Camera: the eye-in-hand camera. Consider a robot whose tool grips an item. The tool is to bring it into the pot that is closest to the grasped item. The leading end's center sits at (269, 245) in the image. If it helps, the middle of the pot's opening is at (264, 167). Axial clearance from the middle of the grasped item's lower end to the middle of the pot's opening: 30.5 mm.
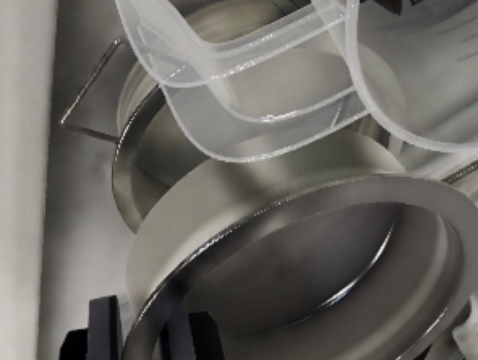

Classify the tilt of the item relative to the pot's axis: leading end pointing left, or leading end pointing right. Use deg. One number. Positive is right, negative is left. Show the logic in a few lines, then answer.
Leading end at (269, 245)
30 mm back along its center line: (314, 329)
If it were straight, that would be at (305, 333)
The difference has a component of 9.9 px right
At about 3.97 px/mm, that's 9.9 / 3.97 = 2.5 mm
Its tail end leans asin(2.5 / 30) = 5° that way, so its leading end points left
Answer: -5
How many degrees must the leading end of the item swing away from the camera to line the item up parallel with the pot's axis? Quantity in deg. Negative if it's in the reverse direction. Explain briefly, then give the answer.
Leading end at (269, 245)
30 mm back along its center line: (314, 329)
If it were straight, that would be at (305, 333)
The difference has a component of 0.4 px towards the camera
At about 1.99 px/mm, that's 0.4 / 1.99 = 0.2 mm
Its tail end leans asin(0.2 / 30) = 0° that way
Answer: 0
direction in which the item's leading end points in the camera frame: [-0.31, -0.63, 0.72]
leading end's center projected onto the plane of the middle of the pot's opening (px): (240, 175)
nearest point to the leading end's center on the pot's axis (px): (296, 236)
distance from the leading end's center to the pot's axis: 8.2 mm
